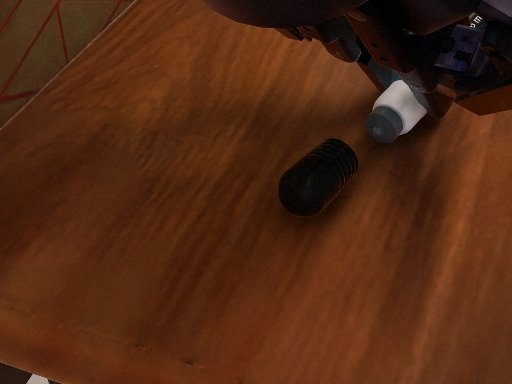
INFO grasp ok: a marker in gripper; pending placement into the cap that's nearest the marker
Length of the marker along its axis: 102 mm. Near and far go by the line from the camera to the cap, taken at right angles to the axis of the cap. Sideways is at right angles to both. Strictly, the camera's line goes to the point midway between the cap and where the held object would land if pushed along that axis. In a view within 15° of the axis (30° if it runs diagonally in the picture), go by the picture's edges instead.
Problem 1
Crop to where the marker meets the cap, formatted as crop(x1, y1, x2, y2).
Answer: crop(300, 70, 440, 210)
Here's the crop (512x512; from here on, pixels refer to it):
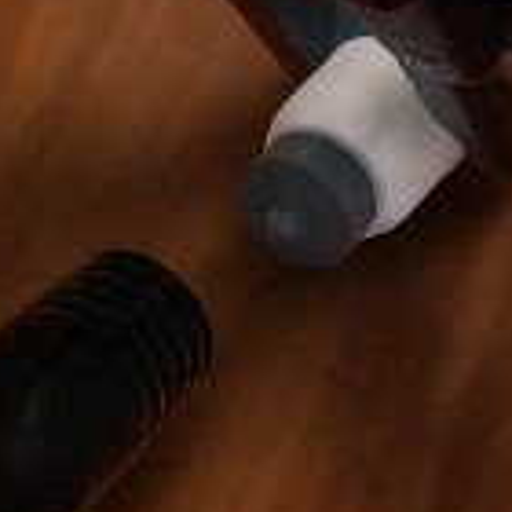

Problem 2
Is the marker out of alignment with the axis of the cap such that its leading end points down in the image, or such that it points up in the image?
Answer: down

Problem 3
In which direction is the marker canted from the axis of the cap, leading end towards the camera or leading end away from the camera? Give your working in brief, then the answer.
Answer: Leading end at [274, 235]
20 mm back along its center line: [378, 124]
If it were straight, that would be at [375, 139]
The difference has a component of 13.2 px towards the camera
At about 7.63 px/mm, that's 13.2 / 7.63 = 1.7 mm
Its rear end leans asin(1.7 / 20) = 5° that way, so its leading end points away from the camera
Final answer: away

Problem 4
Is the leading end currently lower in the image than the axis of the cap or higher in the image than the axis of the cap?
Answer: lower
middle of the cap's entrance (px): [142, 322]
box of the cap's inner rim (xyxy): [79, 255, 207, 386]
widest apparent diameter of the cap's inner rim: 152 px
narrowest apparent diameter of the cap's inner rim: 103 px
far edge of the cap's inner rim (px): [105, 357]
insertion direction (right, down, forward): [-0.60, 0.53, -0.60]

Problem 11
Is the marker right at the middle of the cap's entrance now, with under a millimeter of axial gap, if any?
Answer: no
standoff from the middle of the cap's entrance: 20.0 mm
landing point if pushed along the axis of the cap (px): [163, 339]
